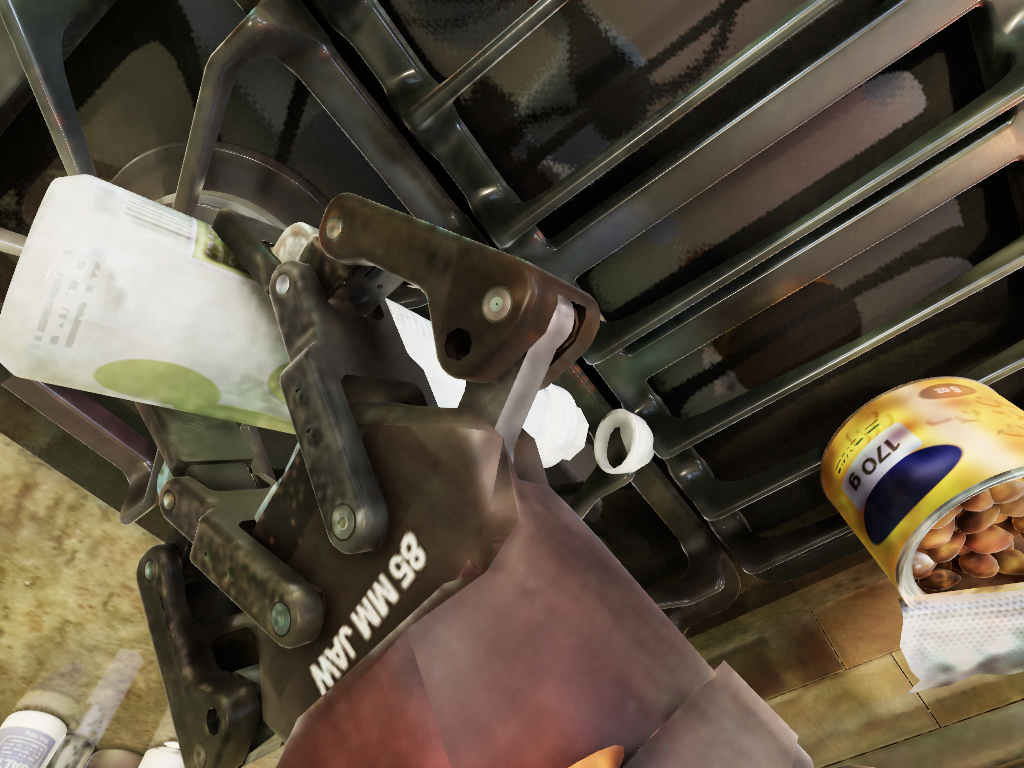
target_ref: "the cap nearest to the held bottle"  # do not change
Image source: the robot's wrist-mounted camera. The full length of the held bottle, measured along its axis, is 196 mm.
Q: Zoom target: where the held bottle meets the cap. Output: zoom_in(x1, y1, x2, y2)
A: zoom_in(390, 330, 700, 640)
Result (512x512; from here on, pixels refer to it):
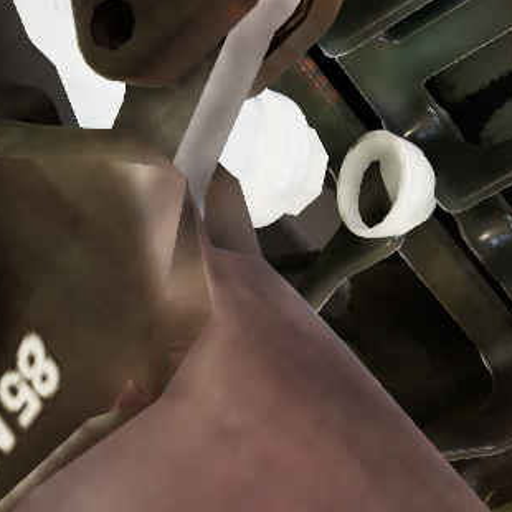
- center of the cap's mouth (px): (369, 182)
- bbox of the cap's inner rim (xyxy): [339, 136, 401, 229]
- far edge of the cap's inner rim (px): (341, 175)
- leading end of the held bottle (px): (292, 170)
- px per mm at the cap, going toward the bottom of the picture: 3.4

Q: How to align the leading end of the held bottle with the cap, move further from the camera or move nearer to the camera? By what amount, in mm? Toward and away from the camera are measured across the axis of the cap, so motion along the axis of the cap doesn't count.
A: 0 mm

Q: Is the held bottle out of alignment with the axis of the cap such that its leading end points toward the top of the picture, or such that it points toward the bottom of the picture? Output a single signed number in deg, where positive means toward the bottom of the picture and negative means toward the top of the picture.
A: +3
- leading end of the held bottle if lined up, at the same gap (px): (293, 164)
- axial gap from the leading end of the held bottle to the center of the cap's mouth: 27 mm
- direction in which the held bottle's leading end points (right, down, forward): [0.73, 0.26, 0.63]
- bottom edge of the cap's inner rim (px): (359, 228)
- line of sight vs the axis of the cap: 52 deg
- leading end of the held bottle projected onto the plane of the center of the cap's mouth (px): (367, 187)

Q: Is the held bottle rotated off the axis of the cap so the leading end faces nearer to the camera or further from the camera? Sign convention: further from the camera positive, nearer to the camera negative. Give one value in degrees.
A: +13

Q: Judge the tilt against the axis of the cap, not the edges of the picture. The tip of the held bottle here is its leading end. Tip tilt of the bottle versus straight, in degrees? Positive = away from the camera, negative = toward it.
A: +13°
